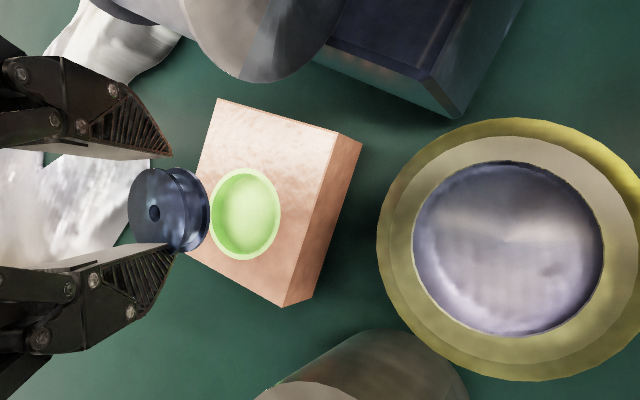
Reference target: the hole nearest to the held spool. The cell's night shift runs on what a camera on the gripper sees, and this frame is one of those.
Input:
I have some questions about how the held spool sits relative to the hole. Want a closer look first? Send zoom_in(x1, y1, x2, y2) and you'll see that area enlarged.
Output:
zoom_in(110, 90, 310, 290)
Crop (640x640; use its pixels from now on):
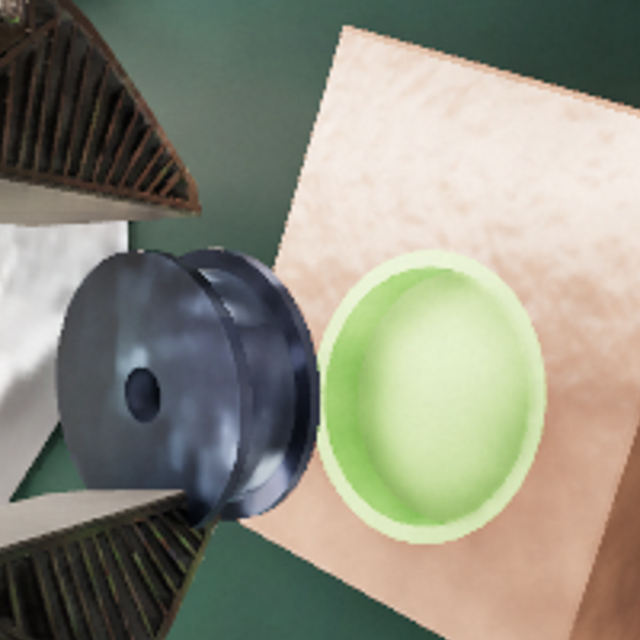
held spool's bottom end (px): (225, 384)
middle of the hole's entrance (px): (422, 396)
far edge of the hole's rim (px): (323, 392)
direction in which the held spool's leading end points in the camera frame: [0.53, -0.08, 0.85]
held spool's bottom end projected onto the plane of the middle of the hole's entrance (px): (365, 389)
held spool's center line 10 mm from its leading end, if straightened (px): (171, 382)

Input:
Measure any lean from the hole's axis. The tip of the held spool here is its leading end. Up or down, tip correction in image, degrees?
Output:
Down 8°

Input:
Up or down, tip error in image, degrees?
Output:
Up 8°

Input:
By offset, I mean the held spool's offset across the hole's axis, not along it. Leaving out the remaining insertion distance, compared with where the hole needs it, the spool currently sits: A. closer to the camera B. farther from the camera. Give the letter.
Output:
B

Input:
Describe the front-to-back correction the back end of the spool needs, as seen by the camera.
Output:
Leaning toward the camera
